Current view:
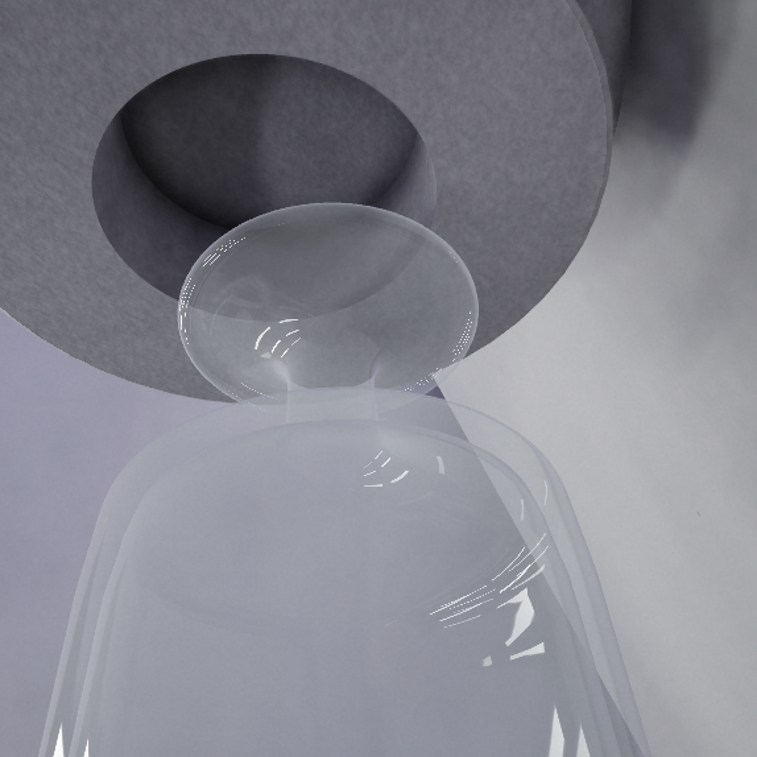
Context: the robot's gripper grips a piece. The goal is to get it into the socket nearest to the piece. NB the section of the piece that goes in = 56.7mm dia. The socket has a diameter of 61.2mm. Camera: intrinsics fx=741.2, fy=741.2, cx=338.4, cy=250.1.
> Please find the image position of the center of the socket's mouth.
[266, 208]

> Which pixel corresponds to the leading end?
[328, 315]

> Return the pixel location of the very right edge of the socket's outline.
[435, 210]

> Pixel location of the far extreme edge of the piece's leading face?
[324, 405]

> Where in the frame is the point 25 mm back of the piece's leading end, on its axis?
[332, 422]

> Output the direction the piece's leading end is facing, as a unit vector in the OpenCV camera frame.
[-0.03, -0.65, 0.76]

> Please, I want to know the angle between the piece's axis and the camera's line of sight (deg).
46°

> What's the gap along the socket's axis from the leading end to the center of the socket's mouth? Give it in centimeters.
0.72 cm

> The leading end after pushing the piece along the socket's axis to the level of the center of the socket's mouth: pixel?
[327, 288]

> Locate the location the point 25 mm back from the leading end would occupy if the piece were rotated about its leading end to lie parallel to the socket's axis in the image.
[332, 425]

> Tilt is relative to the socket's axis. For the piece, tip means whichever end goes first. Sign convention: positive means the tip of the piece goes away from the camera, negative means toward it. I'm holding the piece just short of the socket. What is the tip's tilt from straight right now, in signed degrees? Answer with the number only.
2

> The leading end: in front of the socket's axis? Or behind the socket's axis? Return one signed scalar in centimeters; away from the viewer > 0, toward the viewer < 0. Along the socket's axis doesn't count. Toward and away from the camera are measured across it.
2.05

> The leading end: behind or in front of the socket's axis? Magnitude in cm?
Behind, 2.05 cm

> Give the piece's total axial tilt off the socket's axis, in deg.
2°
